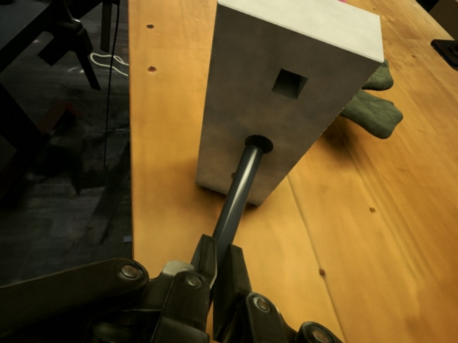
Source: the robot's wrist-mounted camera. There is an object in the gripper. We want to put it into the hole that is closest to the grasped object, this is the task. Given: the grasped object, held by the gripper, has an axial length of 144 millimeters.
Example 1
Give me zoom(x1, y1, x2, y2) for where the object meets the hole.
zoom(200, 120, 300, 220)
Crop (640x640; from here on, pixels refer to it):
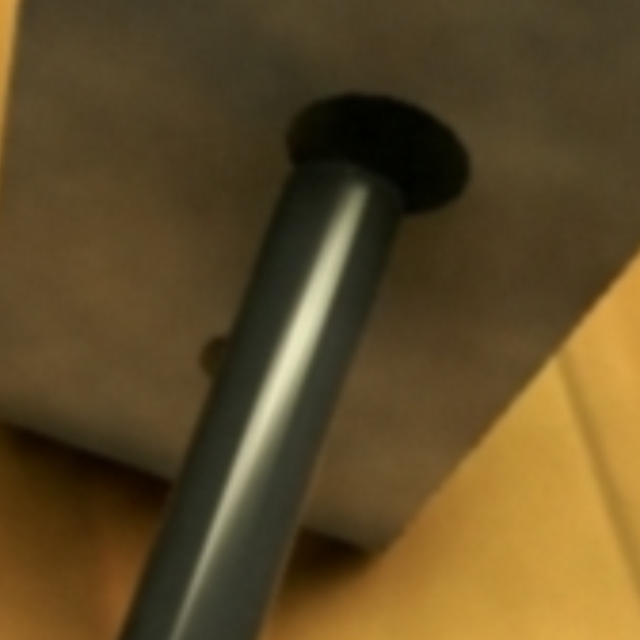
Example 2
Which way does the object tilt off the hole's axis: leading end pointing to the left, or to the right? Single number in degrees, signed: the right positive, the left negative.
2.8
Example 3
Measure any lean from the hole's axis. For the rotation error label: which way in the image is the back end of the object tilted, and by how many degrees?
Left, 2.8°
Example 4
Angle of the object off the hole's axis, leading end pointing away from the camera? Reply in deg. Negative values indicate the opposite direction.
-13.8
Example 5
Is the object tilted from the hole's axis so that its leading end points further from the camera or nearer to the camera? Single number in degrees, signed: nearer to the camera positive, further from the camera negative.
13.8
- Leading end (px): (351, 180)
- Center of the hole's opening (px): (376, 157)
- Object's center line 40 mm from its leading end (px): (206, 598)
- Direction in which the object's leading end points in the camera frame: [0.33, -0.90, 0.28]
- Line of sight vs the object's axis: 66.1°
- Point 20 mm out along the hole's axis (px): (326, 336)
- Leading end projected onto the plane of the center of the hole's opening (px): (358, 156)
